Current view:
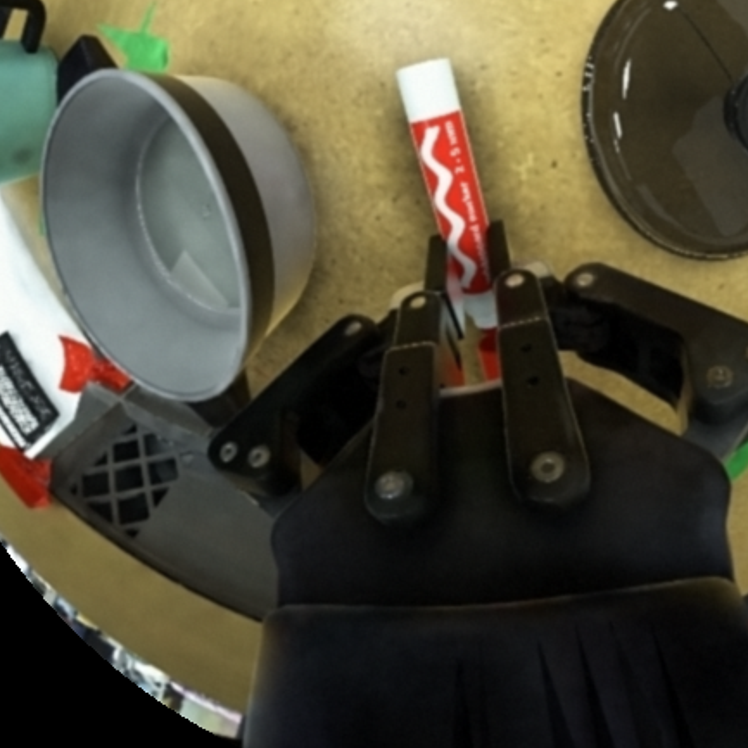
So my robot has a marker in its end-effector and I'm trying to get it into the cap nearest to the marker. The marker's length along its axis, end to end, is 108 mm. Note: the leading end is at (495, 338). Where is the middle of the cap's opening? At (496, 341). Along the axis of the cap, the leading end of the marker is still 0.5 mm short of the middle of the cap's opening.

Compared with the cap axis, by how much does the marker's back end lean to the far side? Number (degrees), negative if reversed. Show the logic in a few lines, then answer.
If it were straight, the marker would be seen about 59° from end-on
It's seen about 54° from end-on
Its back end leans 59 - 54 = 5° to the near side, so its leading end points to the far side
Answer: -5
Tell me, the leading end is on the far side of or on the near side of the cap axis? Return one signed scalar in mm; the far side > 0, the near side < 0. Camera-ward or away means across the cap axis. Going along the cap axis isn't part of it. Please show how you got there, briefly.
Leading end at (495, 338), cap at (496, 341)
Gap along the axis ≈ 0.5 mm
Pushed straight in, it lands at (496, 339)
Its miss has a component of 2.1 px to the far side
Scale that way ≈ 1.28 px/mm
Offset = 2.1 / 1.28 = 1.6 mm
Answer: +1.6
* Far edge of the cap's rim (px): (494, 333)
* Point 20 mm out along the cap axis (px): (485, 299)
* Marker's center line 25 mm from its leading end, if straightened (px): (481, 284)
